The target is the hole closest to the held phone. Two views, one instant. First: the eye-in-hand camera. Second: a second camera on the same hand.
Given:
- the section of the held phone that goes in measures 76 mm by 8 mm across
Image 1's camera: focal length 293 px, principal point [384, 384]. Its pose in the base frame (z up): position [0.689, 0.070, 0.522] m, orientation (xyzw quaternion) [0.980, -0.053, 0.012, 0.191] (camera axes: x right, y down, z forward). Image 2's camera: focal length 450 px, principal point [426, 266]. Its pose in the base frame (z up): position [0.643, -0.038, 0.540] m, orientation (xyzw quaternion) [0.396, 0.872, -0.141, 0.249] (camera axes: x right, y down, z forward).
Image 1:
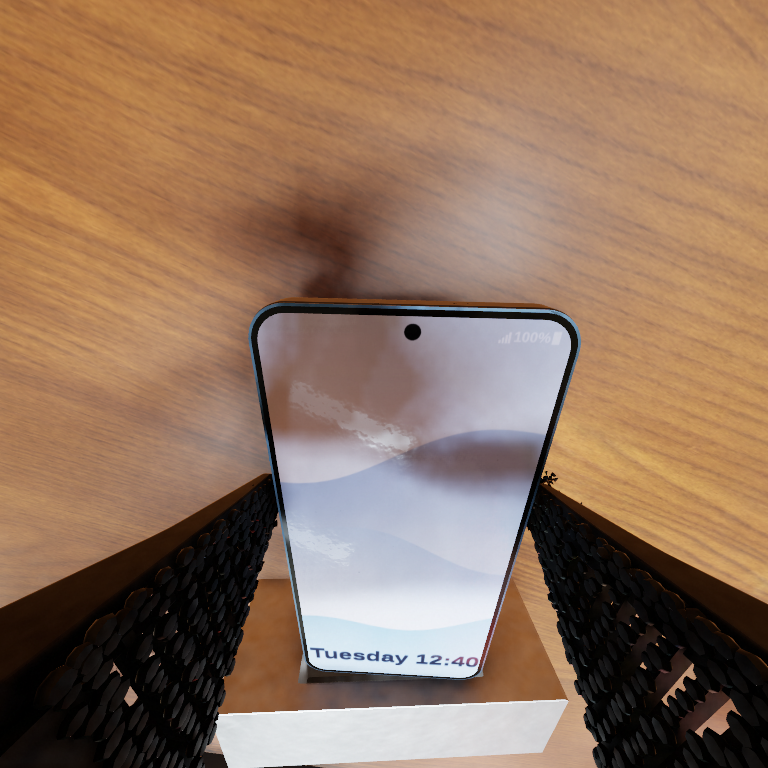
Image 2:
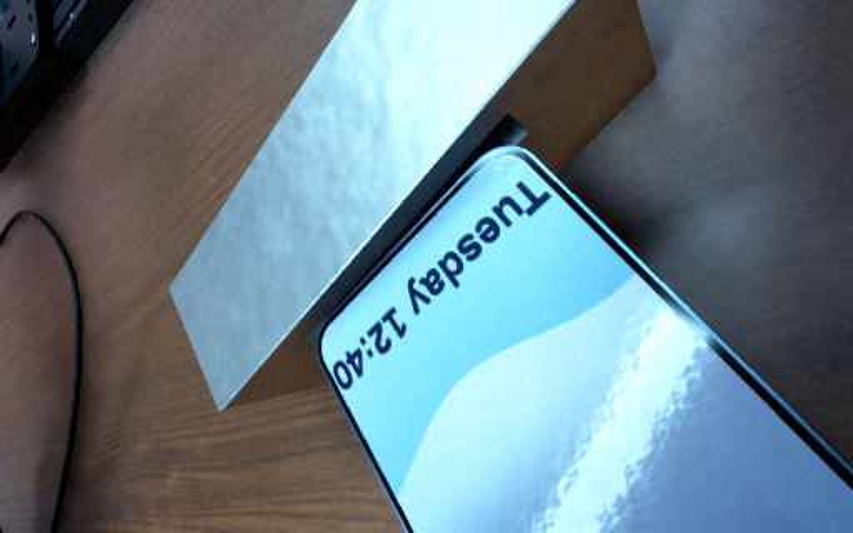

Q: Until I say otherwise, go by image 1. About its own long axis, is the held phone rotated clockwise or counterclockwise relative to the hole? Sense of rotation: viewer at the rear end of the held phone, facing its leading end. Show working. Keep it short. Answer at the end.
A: Across its leading end, its midline runs from [317, 660] to [466, 669]
Matched to the hole, that would run from [316, 668] to [465, 661]
So it's rolled about 5° clockwise
Final answer: clockwise

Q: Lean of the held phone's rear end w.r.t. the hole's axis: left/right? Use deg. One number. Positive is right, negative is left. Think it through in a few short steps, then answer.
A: Leading end at [391, 664]
50 mm back along its center line: [395, 596]
If it were straight, that would be at [397, 590]
The difference has a component of 1.4 px left
At about 2.64 px/mm, that's 1.4 / 2.64 = 0.5 mm
Its rear end leans asin(0.5 / 50) = 1° that way, so its leading end points right
Final answer: -1

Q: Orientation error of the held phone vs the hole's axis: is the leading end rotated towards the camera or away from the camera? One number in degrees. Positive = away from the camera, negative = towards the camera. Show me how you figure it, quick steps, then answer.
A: If it were straight, the held phone would be seen about 25° from end-on
It's seen about 22° from end-on
Its rear end leans 25 - 22 = 3° towards the camera, so its leading end points away from the camera
Final answer: 3

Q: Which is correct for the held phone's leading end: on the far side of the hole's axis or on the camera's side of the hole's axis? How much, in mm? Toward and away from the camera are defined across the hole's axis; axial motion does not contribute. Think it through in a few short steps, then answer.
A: Image 1: leading end at [391, 664], hole at [391, 661]
Image 2: leading end at [404, 246], hole at [406, 245]
Let g be the gap along the axis, d the offset away from image 1's camera, and s the offset to the right in image 1
s ≈ 0.3 mm
In image 1 it looks -1.1 mm out along the axis: 0.42 g + 0.91 d = -1.1
In image 2 it looks 0.0 mm out along the axis: 0.89 g + 0.44 d + 0.12 s = 0.0
Solving: g = 0.7 mm, d = -1.5 mm
Final answer: 1.5 mm to the camera's side
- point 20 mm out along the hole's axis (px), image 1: [393, 634]
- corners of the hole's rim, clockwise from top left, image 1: [304, 646], [474, 641], [484, 676], [297, 683]
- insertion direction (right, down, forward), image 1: [-0.04, 0.93, 0.37]
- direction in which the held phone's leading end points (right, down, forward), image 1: [-0.02, 0.91, 0.41]
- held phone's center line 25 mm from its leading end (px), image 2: [459, 323]
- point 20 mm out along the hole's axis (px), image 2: [449, 305]
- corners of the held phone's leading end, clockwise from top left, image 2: [492, 142], [505, 154], [335, 328], [315, 328]
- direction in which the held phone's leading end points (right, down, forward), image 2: [-0.53, -0.73, 0.43]
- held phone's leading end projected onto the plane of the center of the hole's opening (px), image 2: [403, 244]
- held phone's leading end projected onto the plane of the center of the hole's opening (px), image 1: [391, 665]
